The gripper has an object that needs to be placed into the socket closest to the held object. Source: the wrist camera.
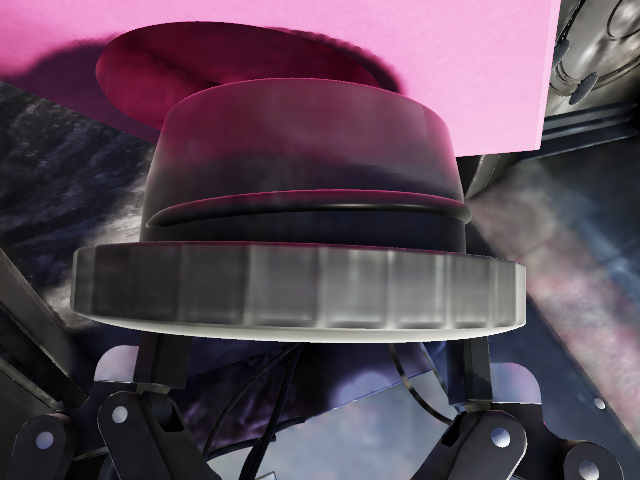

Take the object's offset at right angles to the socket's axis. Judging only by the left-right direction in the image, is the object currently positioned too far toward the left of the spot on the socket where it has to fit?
No
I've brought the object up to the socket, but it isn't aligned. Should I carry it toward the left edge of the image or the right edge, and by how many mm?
The left edge, 16 mm
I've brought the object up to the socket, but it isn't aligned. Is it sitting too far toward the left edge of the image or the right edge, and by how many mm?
The right edge, 16 mm
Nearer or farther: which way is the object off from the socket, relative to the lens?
Nearer
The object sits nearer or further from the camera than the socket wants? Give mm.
Nearer, 14 mm.
